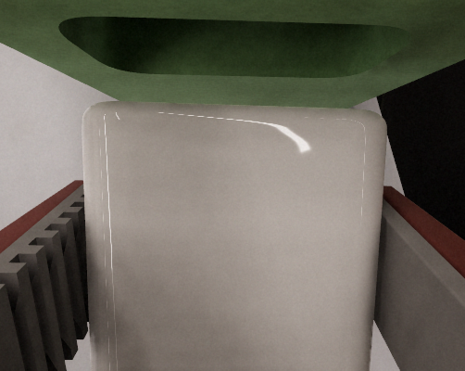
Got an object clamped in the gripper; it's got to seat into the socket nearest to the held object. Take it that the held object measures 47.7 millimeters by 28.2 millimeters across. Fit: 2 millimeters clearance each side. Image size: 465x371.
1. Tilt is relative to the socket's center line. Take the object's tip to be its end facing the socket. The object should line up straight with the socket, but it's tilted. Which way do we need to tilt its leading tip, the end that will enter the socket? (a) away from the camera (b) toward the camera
a
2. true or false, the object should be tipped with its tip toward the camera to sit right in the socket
false
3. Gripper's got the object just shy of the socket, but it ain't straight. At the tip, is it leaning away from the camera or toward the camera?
Toward
